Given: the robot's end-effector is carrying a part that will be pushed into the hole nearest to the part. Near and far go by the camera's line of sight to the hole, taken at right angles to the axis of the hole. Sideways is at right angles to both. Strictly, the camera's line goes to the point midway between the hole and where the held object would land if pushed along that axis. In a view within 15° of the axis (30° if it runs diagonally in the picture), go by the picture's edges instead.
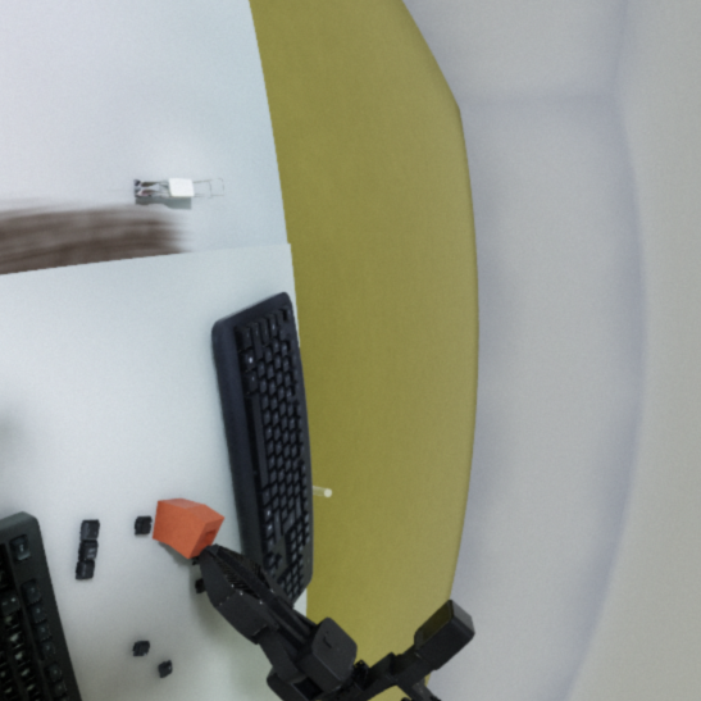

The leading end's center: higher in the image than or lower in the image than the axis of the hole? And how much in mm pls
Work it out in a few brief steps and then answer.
Leading end at (204, 550), hole at (206, 539)
Gap along the axis ≈ 3.1 mm
Pushed straight in, it lands at (201, 548)
Its miss has a component of 10.2 px toward the bottom of the picture
Scale that way ≈ 1.06 px/mm
Offset = 10.2 / 1.06 = 9.6 mm
=> lower, 9.6 mm
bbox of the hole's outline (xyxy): [196, 529, 216, 550]
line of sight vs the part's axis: 77 deg
